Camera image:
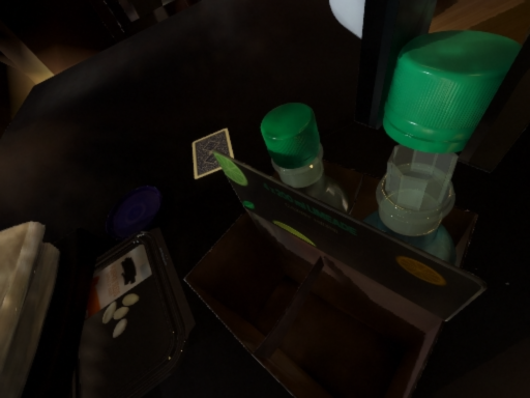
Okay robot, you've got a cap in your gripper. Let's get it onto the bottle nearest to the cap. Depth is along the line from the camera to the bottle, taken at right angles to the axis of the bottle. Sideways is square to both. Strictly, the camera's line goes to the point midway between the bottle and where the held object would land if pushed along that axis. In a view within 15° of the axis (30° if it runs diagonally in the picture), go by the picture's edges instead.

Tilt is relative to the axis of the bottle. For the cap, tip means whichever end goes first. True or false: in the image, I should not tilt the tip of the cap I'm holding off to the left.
True
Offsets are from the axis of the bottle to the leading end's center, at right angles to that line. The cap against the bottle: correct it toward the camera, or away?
away
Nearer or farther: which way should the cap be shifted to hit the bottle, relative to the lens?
Farther
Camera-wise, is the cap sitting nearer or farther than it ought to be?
nearer
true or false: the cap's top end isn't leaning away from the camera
false
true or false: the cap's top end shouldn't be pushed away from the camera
true
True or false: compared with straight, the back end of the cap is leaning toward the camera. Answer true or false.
false
